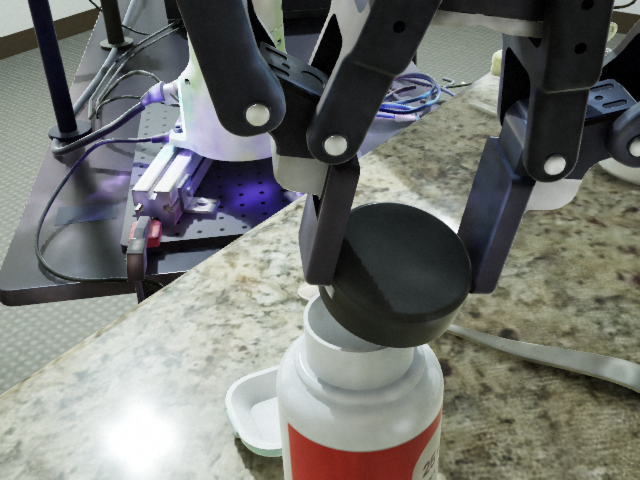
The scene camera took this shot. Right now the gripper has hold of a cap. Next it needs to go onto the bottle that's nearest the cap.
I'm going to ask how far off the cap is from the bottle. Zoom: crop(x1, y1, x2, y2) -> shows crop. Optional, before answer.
crop(250, 150, 510, 410)
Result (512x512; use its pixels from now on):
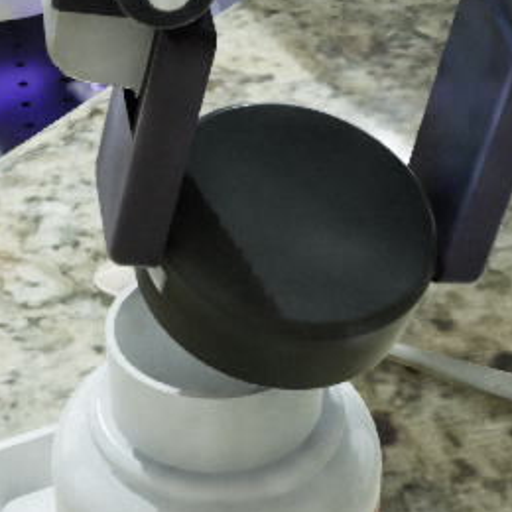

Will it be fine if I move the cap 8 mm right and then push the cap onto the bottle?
No. That move goes the wrong way. Tilt the cap's tail end 13° left and 16° away from the camera, pivoting on its leading end. Move the cap 8 mm left. Then guide it straight on.
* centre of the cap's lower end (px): (271, 269)
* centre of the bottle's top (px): (214, 325)
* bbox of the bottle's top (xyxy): [105, 260, 323, 398]
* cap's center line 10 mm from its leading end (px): (289, 226)
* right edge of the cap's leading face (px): (408, 290)
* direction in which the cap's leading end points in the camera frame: [-0.17, 0.63, 0.75]
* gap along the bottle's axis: 9 mm
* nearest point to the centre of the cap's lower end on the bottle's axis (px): (213, 273)
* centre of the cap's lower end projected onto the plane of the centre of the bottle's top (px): (270, 321)
